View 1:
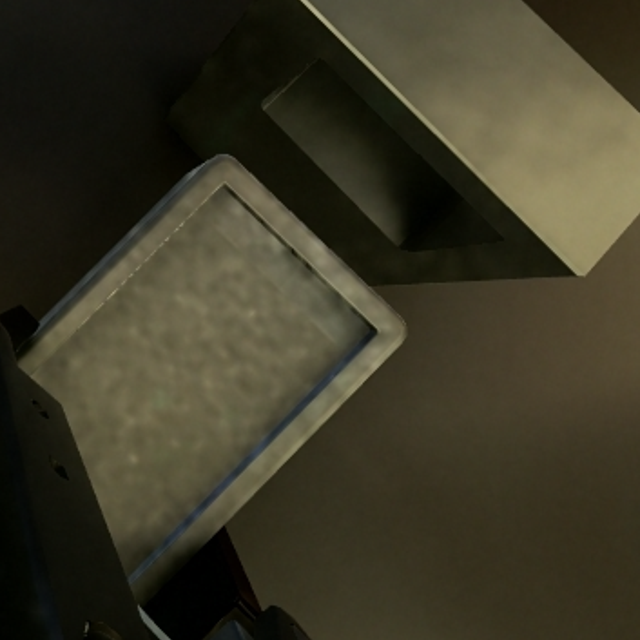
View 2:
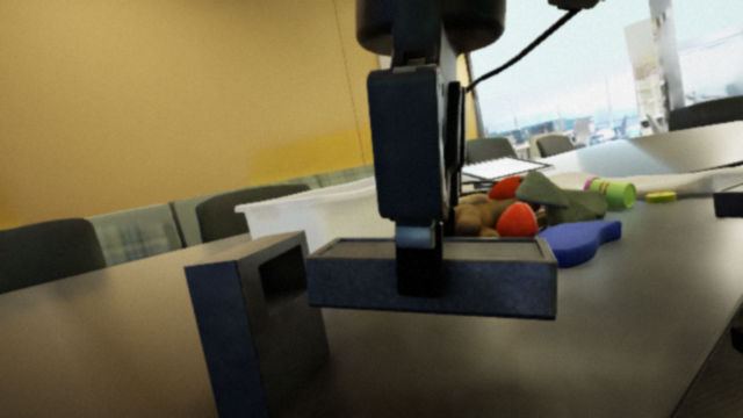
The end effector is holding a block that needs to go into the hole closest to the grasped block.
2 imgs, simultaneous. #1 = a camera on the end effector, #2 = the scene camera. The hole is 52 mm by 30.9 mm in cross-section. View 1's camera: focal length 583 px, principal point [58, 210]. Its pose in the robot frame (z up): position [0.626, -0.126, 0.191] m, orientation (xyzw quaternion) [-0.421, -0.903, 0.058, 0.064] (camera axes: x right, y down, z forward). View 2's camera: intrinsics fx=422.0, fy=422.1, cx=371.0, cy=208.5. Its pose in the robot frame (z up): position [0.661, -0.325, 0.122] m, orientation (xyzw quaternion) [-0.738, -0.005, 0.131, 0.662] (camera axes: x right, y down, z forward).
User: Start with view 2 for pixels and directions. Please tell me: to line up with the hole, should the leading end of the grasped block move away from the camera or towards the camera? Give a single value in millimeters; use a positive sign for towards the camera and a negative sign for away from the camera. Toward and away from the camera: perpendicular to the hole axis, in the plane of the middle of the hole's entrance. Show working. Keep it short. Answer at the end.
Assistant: View 2: leading end at [322, 269], hole at [286, 277]
View 1: leading end at [292, 236], hole at [366, 163]
Let g be the gap along the axis, d the offset away from view 2's camera, and s the offset downward in view 2
s ≈ -2.5 mm
In view 2 it looks 21.4 mm out along the axis: 0.85 g + 0.52 d = 21.4
In view 1 it looks -0.1 mm across the axis (right is positive): 0.89 d - 0.46 s = -0.1
Solving: g = 26.0 mm, d = -1.4 mm
Answer: -1.4

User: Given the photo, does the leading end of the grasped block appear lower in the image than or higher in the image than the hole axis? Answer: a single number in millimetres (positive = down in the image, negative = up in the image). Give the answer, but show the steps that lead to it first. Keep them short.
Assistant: Leading end at [322, 269], hole at [286, 277]
Gap along the axis ≈ 26.0 mm
Pushed straight in, it lands at [284, 273]
Its miss has a component of 4.1 px up in the image
Scale that way ≈ 1.64 px/mm
Offset = 4.1 / 1.64 = 2.5 mm
Answer: -2.5

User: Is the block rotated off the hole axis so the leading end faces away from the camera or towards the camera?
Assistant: Towards

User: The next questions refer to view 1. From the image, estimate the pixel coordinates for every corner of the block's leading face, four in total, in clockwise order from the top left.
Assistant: [197, 166], [227, 146], [415, 327], [345, 310]

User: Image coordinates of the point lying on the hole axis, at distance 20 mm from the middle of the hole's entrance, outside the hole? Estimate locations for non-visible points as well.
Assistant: [307, 222]

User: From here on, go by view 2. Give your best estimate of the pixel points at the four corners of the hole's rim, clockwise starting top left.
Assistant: [257, 264], [300, 243], [309, 288], [268, 317]

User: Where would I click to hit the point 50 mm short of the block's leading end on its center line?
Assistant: [405, 271]

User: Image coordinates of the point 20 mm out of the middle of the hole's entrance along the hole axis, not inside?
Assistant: [314, 274]

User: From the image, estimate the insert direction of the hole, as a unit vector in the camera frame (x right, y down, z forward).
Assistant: [-0.93, 0.15, 0.32]

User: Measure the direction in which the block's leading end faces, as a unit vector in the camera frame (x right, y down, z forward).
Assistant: [-0.96, 0.01, 0.27]

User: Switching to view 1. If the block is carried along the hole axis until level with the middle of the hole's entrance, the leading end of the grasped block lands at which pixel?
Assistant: [370, 158]
